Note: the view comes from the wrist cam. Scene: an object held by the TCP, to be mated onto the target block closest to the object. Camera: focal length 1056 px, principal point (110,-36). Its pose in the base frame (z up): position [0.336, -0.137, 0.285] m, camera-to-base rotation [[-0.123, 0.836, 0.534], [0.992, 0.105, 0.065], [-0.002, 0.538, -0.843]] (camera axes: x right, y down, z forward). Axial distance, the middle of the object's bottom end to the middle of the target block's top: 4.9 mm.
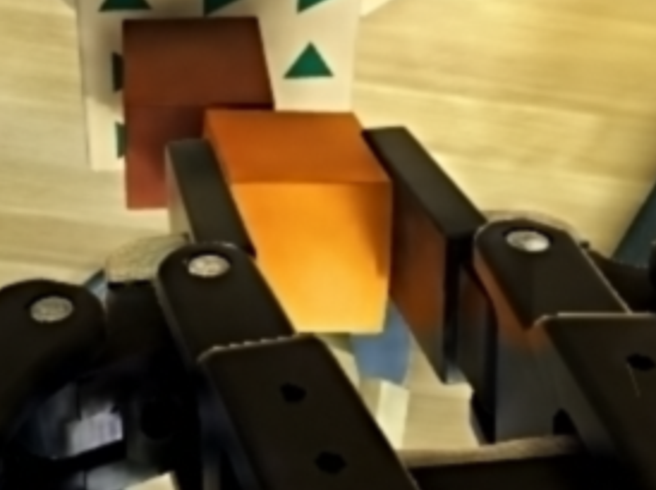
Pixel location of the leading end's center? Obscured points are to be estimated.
(272,178)

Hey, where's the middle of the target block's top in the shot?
(198,158)

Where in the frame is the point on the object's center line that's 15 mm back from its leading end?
(292,223)

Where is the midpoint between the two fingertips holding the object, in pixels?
(287,189)

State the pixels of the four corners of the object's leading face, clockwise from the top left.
(203,108), (354,110), (338,244), (193,243)

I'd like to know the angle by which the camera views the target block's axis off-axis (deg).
43

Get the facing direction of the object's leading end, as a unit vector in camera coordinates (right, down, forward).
[-0.06, -0.28, 0.96]

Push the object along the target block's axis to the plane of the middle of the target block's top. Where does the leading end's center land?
(269,158)

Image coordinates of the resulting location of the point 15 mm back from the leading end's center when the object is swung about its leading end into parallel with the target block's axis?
(285,245)

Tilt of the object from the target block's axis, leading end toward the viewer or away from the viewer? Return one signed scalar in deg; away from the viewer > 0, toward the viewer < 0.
16

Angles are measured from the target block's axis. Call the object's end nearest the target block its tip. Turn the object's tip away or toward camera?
toward

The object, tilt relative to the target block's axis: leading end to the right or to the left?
Left

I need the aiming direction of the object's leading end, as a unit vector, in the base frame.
[0.29, -0.03, -0.96]

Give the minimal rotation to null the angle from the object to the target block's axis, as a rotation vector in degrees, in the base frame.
[1, 17, 0]

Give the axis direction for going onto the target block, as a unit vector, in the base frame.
[0.00, 0.00, -1.00]
